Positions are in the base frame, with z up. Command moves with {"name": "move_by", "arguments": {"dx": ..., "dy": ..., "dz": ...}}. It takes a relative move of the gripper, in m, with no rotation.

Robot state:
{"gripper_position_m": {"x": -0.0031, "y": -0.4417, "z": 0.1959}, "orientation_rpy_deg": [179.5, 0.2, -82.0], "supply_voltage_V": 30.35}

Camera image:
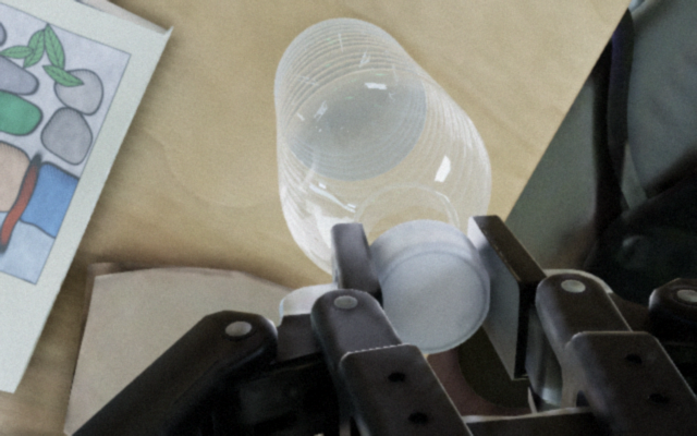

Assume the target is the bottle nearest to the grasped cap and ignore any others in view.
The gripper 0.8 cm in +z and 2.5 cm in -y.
{"name": "move_by", "arguments": {"dx": 0.0000, "dy": -0.0250, "dz": 0.0080}}
